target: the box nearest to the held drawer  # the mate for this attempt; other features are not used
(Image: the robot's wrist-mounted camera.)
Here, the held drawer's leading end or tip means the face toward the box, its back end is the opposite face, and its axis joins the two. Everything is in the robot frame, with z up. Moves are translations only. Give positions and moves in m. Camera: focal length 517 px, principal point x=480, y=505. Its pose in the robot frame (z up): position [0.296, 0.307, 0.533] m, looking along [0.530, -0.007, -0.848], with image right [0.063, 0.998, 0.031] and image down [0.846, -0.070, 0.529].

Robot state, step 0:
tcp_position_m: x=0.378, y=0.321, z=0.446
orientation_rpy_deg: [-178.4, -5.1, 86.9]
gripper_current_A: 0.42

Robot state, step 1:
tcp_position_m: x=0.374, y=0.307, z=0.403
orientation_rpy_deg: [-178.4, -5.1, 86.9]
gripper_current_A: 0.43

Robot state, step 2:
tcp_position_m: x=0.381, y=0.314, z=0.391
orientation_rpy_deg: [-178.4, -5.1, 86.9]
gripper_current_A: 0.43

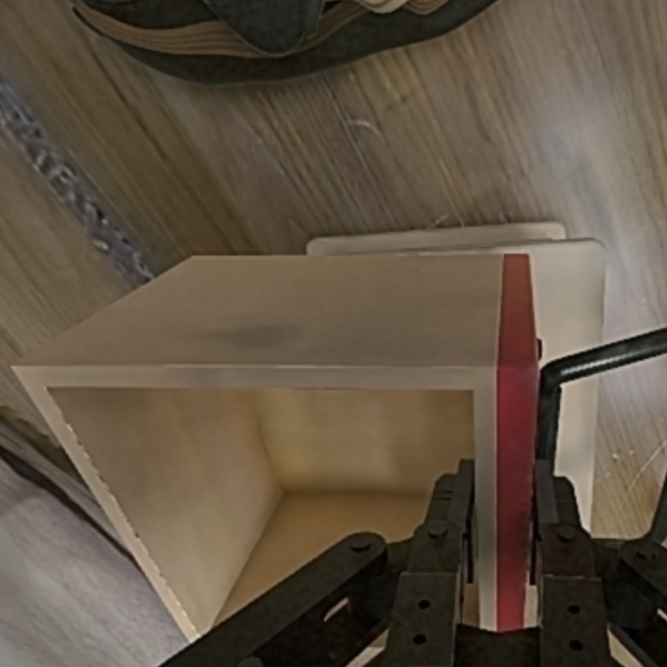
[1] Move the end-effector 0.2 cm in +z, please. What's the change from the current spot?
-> x=0.000, y=0.000, z=0.002

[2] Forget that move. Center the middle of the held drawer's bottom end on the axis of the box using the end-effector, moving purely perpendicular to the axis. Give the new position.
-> x=0.403, y=0.337, z=0.391
